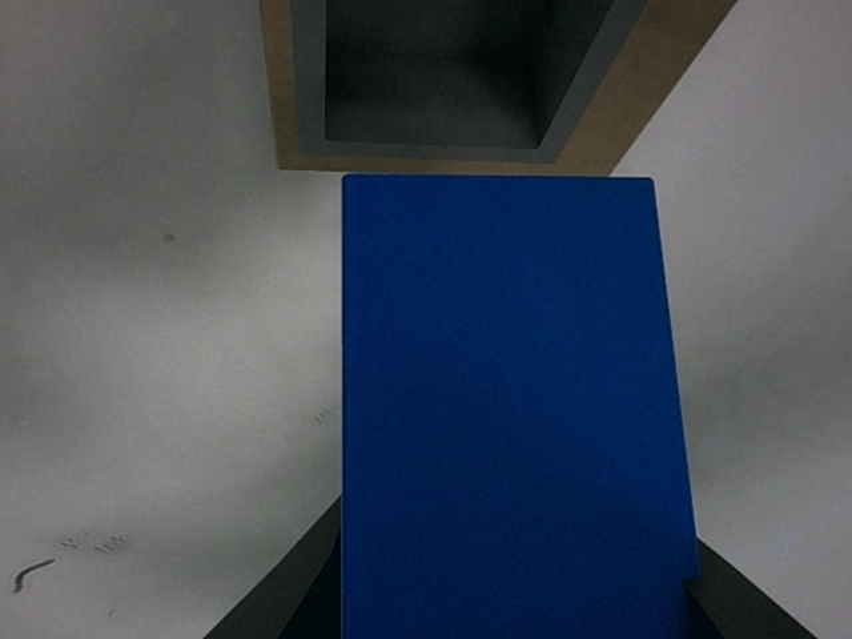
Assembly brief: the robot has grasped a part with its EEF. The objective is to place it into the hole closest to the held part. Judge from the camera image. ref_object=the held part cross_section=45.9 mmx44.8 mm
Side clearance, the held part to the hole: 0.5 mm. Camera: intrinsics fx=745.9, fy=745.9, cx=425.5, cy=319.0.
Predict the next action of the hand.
Tilt the part's back end 3° closer to the camera, pivoting on its leading end. Turn it 3° clockwise, as seen from its back end. Shift the part 2.8 mm left. Then push it straight in.
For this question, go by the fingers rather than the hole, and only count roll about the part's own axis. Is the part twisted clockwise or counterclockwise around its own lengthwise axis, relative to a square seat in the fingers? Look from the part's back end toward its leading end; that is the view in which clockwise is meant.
Clockwise
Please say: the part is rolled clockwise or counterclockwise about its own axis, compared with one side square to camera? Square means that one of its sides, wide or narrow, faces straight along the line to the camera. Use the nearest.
Clockwise
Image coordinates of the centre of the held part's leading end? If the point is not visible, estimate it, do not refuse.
(476,234)
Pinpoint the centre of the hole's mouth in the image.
(451,76)
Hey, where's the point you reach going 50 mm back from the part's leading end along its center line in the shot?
(492,541)
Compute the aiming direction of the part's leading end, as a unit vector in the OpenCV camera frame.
[-0.03, -0.96, 0.26]
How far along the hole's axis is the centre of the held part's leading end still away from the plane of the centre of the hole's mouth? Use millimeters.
31.7 mm
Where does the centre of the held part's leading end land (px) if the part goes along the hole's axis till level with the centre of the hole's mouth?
(466,77)
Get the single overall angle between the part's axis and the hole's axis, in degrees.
3°
